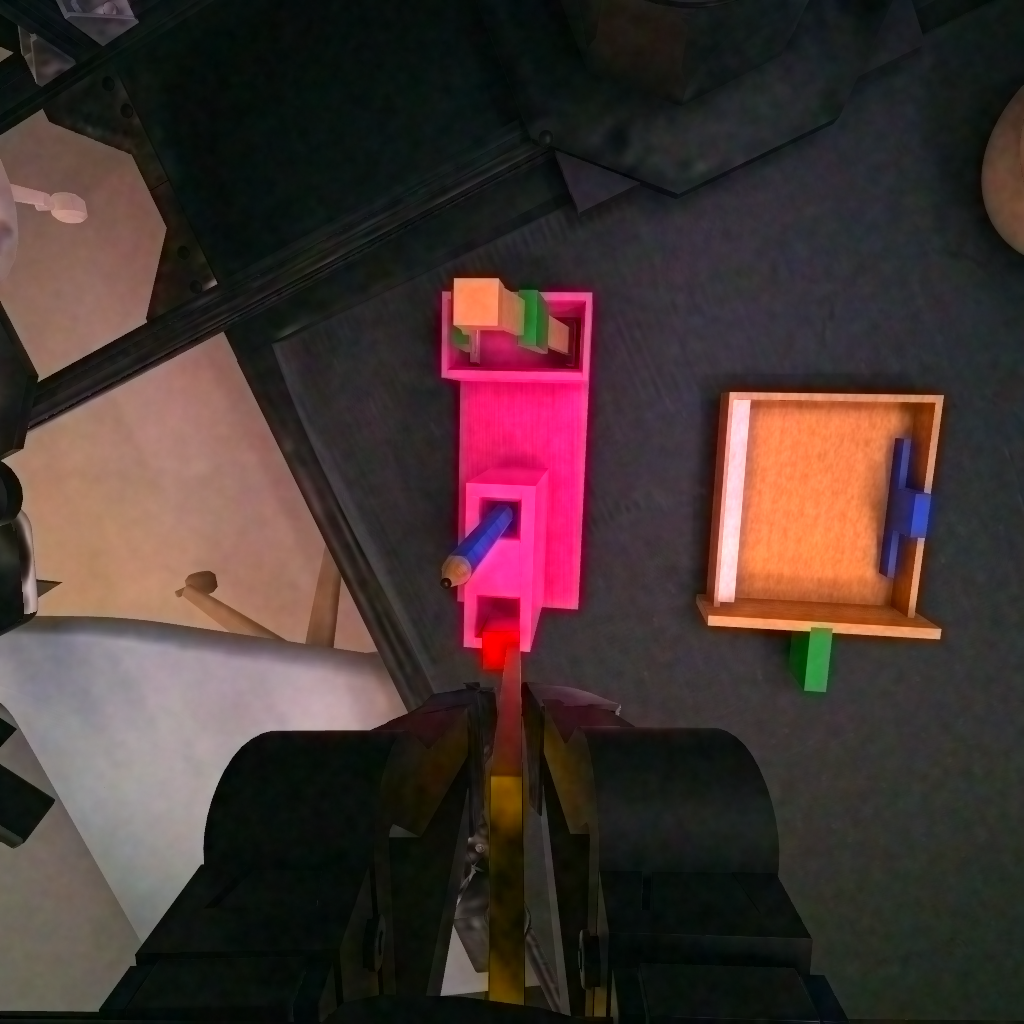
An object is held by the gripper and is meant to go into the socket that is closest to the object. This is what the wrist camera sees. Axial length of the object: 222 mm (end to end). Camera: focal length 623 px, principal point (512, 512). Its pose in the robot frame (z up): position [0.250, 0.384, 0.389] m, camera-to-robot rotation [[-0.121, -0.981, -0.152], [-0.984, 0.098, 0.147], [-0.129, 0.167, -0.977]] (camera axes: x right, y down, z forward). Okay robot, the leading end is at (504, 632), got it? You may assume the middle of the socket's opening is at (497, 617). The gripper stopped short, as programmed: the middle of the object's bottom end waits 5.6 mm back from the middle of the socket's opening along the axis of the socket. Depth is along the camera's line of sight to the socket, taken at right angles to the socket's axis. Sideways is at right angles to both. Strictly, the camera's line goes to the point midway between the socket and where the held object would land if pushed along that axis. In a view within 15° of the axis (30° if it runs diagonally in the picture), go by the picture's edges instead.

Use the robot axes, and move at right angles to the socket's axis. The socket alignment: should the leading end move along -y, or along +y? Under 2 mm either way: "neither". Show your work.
Move right ≈ -6.2 mm, along [-0.49, -0.87, 0.00]
Move farther from the camera ≈ -3.6 mm, along [-0.87, 0.49, 0.00]
y: -6.2 × -0.87 + -3.6 × 0.49 = 3.6 mm
=> +y
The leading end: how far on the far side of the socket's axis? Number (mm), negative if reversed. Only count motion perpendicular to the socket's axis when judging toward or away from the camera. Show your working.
Leading end at (504, 632), socket at (497, 617)
Gap along the axis ≈ 5.6 mm
Pushed straight in, it lands at (506, 628)
Its miss has a component of 6.8 px farther from the camera
Scale that way ≈ 1.89 px/mm
Offset = 6.8 / 1.89 = 3.6 mm
=> 3.6
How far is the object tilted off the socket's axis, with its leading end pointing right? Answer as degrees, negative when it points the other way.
-1
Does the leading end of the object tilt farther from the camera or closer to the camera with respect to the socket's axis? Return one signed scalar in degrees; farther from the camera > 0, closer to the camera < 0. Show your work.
If it were straight, the object would be seen about 22° from end-on
It's seen about 7° from end-on
Its rear end leans 22 - 7 = 15° closer to the camera, so its leading end points farther from the camera
=> 15
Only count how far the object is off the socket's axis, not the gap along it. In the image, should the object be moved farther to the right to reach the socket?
No
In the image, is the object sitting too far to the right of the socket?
Yes
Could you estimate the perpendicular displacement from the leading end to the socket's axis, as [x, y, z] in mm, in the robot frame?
[6.2, 3.7, 0.0]
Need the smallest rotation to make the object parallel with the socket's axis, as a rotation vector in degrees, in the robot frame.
[-8, -13, 0]
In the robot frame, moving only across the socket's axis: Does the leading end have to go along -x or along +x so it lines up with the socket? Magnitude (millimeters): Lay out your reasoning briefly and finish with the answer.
Move right ≈ -6.2 mm, along [-0.49, -0.87, 0.00]
Move farther from the camera ≈ -3.6 mm, along [-0.87, 0.49, 0.00]
x: -6.2 × -0.49 + -3.6 × -0.87 = 6.2 mm
=> +x, 6.2 mm
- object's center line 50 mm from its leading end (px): (501, 646)
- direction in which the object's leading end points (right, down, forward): [0.01, 0.08, 1.00]
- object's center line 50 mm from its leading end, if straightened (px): (487, 675)
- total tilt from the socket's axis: 16°
